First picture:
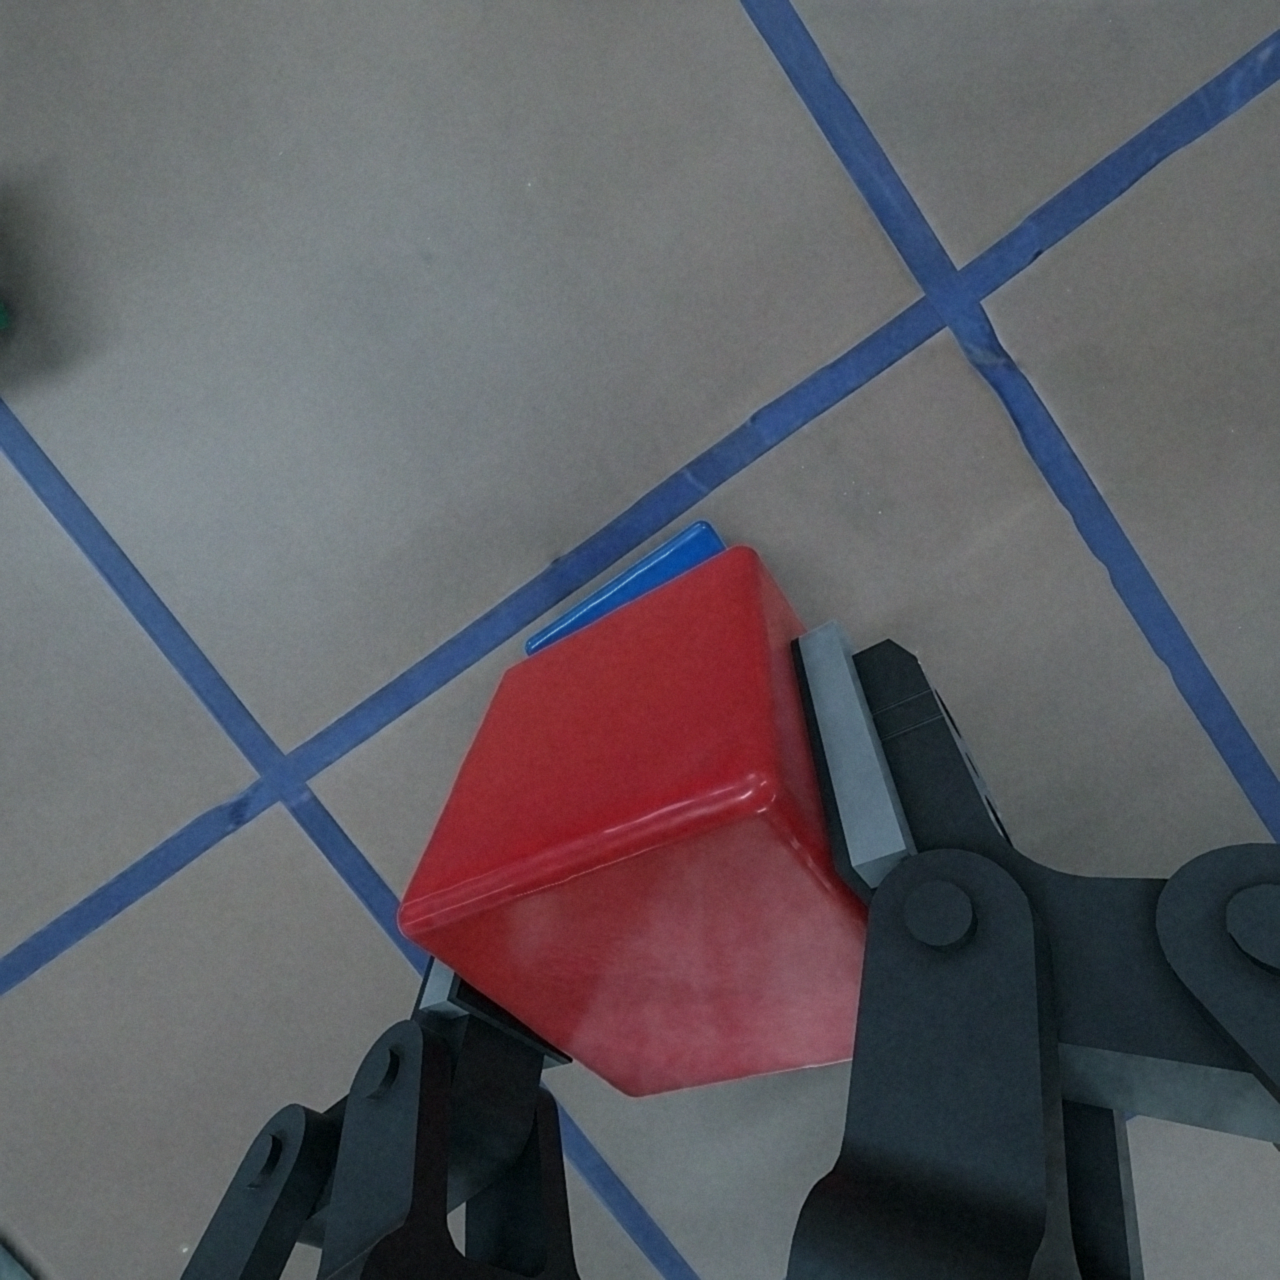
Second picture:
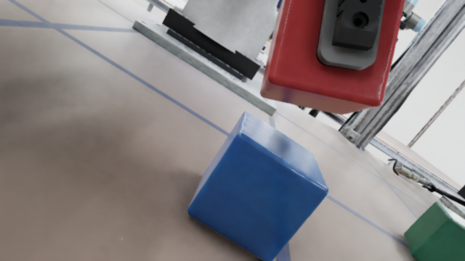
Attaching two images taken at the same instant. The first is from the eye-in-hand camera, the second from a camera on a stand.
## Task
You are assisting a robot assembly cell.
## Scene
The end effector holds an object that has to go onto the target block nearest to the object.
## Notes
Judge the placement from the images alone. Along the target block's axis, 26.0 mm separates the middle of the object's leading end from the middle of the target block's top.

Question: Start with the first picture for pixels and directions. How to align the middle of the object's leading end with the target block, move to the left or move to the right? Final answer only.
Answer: left
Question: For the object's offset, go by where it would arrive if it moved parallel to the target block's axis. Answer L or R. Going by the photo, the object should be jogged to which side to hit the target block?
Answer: L
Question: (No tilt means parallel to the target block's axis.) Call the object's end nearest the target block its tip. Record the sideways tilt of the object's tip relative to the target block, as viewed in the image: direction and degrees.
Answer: Right, 4°
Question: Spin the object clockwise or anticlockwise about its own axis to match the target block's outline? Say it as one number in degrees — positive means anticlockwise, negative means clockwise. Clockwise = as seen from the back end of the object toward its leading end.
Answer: 2
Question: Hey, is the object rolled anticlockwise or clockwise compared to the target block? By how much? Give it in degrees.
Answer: clockwise, 2°
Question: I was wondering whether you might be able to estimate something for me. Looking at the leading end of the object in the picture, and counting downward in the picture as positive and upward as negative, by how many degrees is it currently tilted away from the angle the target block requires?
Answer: -27°
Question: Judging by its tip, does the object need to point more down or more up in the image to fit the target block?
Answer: down
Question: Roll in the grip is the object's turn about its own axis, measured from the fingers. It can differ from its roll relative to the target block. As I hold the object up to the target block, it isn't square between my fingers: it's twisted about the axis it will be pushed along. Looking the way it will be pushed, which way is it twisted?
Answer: Clockwise
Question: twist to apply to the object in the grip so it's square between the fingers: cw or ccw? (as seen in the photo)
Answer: ccw
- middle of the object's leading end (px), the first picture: x=692, y=706
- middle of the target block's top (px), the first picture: x=675, y=678
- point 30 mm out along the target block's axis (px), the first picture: x=679, y=711
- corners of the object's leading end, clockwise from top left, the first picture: x=502, y=667, x=746, y=533, x=880, y=745, x=654, y=829
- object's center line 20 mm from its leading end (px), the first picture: x=688, y=792
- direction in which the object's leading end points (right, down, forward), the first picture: [0.10, -0.56, 0.82]
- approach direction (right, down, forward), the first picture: [0.03, -0.13, 0.99]
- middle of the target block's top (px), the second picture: x=282, y=144
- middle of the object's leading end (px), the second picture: x=311, y=102
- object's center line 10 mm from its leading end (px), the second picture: x=315, y=82
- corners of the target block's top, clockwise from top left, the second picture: x=245, y=108, x=314, y=152, x=331, y=190, x=239, y=132
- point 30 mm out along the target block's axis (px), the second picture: x=317, y=96
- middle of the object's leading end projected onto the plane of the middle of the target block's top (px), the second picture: x=280, y=143
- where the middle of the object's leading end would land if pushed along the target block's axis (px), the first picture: x=686, y=678
